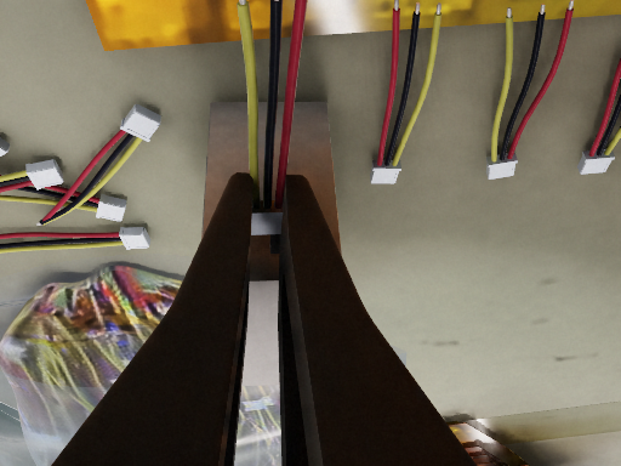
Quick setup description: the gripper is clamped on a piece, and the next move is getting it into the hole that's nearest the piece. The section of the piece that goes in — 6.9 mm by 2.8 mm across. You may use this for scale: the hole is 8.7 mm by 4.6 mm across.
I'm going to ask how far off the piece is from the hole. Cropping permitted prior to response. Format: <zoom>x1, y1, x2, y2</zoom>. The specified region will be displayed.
<zoom>180, 100, 380, 300</zoom>
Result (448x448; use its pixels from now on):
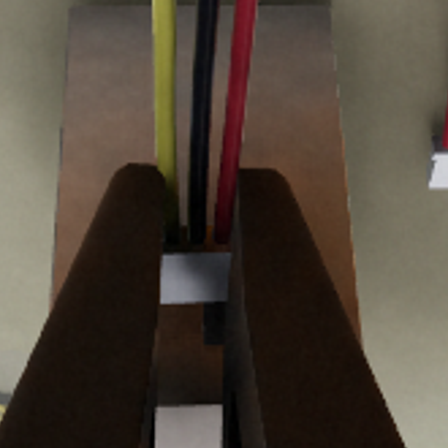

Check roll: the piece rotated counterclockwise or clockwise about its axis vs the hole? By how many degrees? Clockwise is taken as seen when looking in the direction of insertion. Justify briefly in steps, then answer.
Across its leading end, its midline runs from (152, 292) to (233, 289)
Matched to the hole, that would run from (152, 290) to (233, 292)
So it's rolled about 4° counterclockwise
Answer: Counterclockwise, 4°

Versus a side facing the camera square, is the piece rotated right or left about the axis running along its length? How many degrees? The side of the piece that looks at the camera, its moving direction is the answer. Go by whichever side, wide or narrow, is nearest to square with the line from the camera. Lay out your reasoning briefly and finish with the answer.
Across its leading end, its midline runs from (152, 292) to (233, 289)
Square to the camera, that would run from (152, 288) to (233, 294)
So it's rolled about 8° right
Answer: Right, 8°

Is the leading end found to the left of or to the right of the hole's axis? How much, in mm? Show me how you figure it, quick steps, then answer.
Leading end at (192, 291), hole at (256, 320)
Gap along the axis ≈ 5.9 mm
Pushed straight in, it lands at (194, 335)
Its miss has a component of 61.8 px left
Scale that way ≈ 12.45 px/mm
Offset = 61.8 / 12.45 = 5.0 mm
Answer: Left, 5.0 mm

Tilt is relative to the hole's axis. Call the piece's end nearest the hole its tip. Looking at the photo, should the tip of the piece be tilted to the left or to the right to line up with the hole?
To the right.

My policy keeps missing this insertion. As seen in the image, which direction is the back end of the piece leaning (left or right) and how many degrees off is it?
Right, 4 degrees

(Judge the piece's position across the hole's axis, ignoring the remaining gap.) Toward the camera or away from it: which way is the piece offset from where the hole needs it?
Toward

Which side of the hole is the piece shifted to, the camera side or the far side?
The camera side, 1.4 mm.

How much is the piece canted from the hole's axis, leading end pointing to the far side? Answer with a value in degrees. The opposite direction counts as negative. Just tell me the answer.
0
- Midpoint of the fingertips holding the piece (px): (197, 216)
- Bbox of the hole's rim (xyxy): [202, 296, 311, 345]
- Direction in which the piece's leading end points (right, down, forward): [-0.10, 0.60, 0.80]
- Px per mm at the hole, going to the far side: 10.1
